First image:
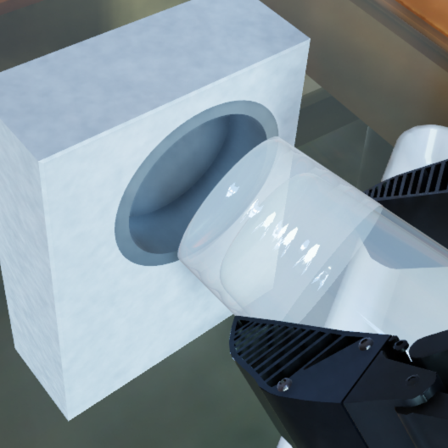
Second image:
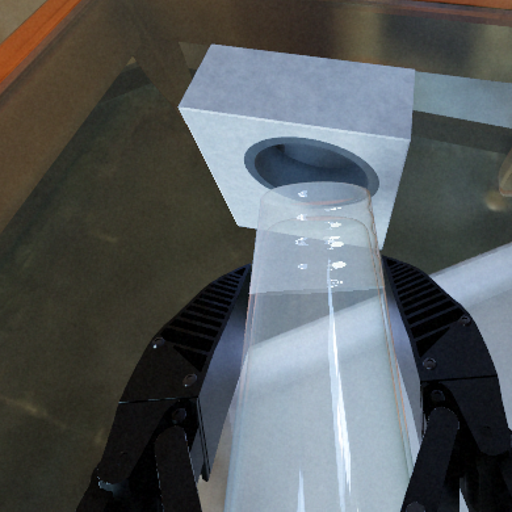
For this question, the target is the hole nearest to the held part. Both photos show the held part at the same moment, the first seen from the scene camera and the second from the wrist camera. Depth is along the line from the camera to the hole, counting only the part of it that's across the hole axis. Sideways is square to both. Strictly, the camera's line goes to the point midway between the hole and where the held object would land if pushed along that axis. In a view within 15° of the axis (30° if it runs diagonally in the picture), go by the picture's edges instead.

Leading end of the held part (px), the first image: (229, 197)
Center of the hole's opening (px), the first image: (201, 185)
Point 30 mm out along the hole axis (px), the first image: (263, 244)
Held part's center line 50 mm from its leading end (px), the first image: (354, 299)
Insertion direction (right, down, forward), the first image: [-0.67, -0.54, 0.51]
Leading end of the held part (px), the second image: (315, 194)
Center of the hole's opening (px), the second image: (310, 175)
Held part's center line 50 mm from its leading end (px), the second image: (318, 321)
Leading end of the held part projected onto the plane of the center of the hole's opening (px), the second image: (319, 177)
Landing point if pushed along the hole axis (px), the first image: (212, 180)
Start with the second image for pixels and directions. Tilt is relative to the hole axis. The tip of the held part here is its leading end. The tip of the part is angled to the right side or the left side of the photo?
It is angled to the left side.
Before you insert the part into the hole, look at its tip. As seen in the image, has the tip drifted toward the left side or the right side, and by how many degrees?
The left side, 13.7 degrees
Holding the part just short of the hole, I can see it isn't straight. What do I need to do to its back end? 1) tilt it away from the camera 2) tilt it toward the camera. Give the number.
2
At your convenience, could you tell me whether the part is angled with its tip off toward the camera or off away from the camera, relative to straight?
Toward
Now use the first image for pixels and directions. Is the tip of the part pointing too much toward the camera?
Yes
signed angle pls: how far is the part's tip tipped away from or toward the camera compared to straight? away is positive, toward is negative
-16.5°
